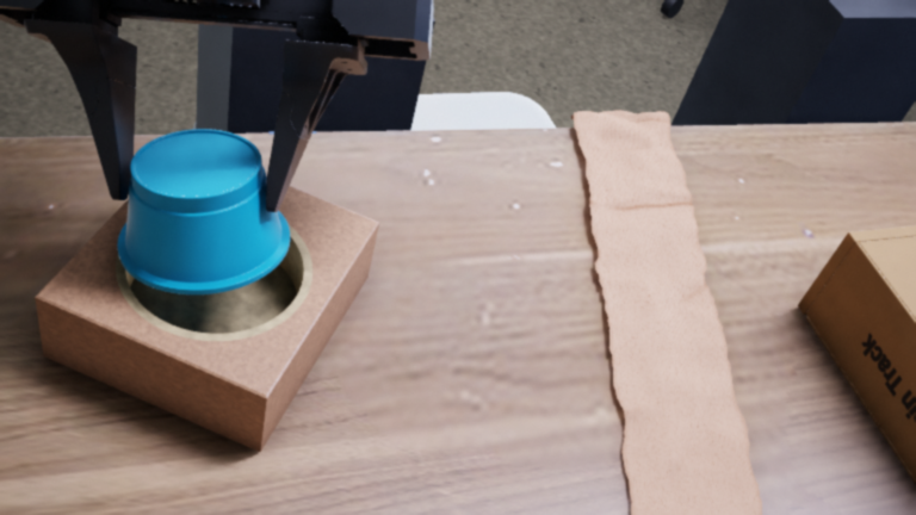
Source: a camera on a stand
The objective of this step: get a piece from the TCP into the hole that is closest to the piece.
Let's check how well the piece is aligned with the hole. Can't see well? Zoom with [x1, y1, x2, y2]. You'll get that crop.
[30, 30, 410, 410]
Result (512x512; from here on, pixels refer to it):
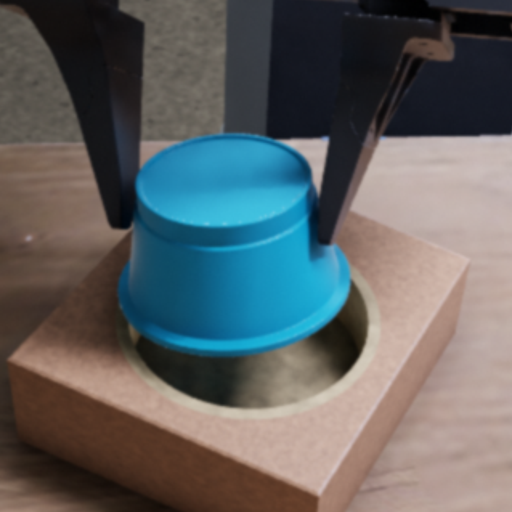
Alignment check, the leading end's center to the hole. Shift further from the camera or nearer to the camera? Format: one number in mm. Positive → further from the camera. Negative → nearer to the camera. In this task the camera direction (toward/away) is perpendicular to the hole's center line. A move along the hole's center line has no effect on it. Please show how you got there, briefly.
Leading end at (236, 284), hole at (251, 317)
Gap along the axis ≈ 8.0 mm
Pushed straight in, it lands at (235, 300)
Its miss has a component of 15.6 px further from the camera
Scale that way ≈ 2.19 px/mm
Offset = 15.6 / 2.19 = 7.1 mm
=> -7.1
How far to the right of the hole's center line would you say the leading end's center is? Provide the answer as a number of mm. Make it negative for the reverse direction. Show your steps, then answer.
Leading end at (236, 284), hole at (251, 317)
Gap along the axis ≈ 8.0 mm
Pushed straight in, it lands at (235, 300)
Its miss has a component of 16.1 px to the left
Scale that way ≈ 3.04 px/mm
Offset = 16.1 / 3.04 = 5.3 mm
=> -5.3
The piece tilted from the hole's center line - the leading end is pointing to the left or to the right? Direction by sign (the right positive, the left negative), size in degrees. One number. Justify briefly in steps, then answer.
Leading end at (236, 284)
30 mm back along its center line: (228, 210)
If it were straight, that would be at (238, 220)
The difference has a component of 11.2 px to the left
At about 3.22 px/mm, that's 11.2 / 3.22 = 3.5 mm
Its top leans asin(3.5 / 30) = 7° that way, so its leading end points to the right
=> 7
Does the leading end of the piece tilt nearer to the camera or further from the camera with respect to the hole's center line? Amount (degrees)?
Nearer, 10°
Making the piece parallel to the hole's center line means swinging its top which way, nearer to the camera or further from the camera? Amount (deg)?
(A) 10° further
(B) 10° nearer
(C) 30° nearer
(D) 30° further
B
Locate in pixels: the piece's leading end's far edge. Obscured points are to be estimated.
(242, 220)
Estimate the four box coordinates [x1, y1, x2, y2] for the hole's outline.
[128, 234, 367, 408]
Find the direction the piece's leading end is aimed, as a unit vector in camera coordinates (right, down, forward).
[-0.07, 0.79, 0.61]
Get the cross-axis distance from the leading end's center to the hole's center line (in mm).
8.9 mm
